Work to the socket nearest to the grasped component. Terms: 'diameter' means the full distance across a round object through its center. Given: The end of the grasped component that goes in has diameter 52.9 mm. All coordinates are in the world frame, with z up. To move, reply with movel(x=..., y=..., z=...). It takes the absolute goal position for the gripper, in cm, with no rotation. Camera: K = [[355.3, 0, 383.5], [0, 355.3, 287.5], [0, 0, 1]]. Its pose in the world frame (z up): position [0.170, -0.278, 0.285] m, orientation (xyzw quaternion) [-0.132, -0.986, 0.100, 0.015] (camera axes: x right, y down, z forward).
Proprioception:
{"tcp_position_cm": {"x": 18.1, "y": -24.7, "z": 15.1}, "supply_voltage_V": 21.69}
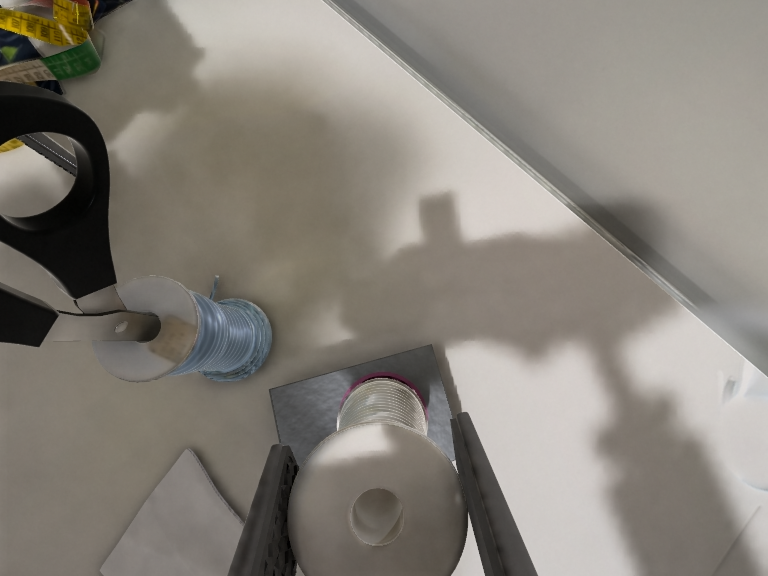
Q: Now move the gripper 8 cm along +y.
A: movel(x=18.1, y=-16.7, z=15.1)
